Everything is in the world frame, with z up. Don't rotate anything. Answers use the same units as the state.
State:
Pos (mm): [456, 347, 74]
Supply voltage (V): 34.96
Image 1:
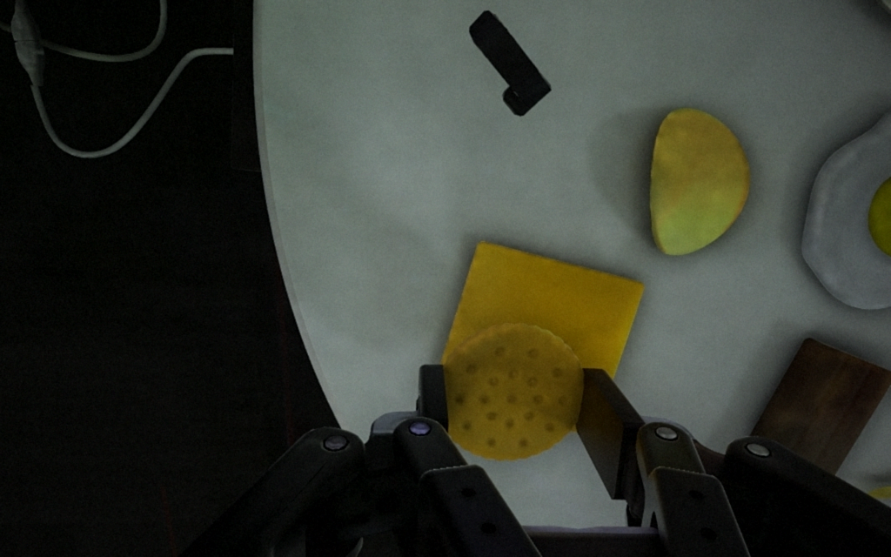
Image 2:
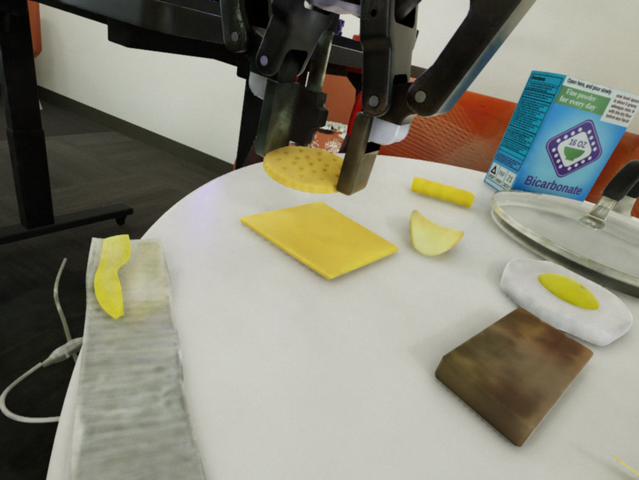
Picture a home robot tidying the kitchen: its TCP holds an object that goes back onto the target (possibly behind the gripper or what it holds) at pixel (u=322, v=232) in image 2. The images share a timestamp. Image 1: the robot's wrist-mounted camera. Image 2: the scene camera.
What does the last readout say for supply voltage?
34.96 V
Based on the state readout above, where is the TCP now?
[456, 347, 74]
